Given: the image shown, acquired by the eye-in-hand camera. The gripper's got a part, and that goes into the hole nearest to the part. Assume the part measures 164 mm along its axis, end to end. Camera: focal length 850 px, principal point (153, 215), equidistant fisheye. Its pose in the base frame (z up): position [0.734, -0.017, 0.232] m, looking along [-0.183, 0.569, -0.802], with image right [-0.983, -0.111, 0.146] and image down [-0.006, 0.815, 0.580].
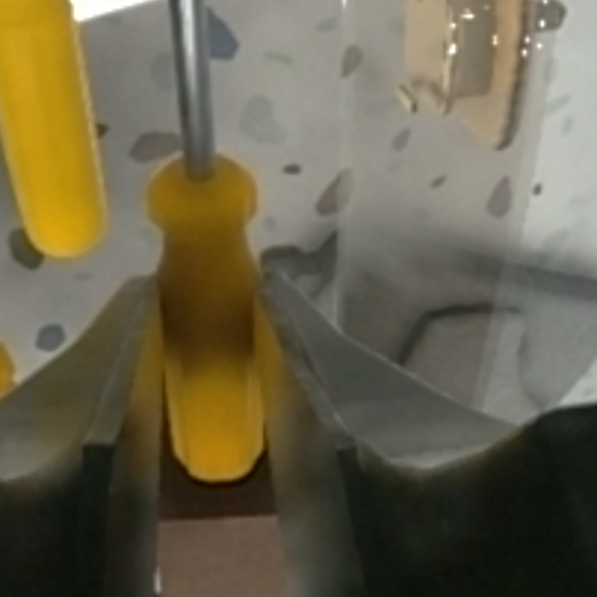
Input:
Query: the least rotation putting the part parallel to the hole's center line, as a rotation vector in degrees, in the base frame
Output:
[0, 0, -1]
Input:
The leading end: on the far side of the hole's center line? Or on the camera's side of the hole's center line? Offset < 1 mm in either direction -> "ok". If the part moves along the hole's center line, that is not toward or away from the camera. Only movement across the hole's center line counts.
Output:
Camera's side
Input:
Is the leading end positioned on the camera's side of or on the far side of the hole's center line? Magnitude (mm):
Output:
Camera's side, 2.8 mm
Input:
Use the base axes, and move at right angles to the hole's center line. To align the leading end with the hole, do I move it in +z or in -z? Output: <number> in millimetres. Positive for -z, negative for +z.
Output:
2.7
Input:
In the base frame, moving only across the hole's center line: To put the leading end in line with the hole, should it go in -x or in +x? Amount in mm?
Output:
-x, 0.7 mm
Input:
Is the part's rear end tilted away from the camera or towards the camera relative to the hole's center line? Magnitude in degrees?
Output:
0°
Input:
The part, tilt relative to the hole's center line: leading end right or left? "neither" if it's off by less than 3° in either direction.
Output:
neither
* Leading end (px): (219, 450)
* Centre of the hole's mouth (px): (220, 454)
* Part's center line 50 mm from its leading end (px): (206, 264)
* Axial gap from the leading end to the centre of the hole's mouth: 4.9 mm
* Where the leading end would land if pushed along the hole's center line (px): (219, 464)
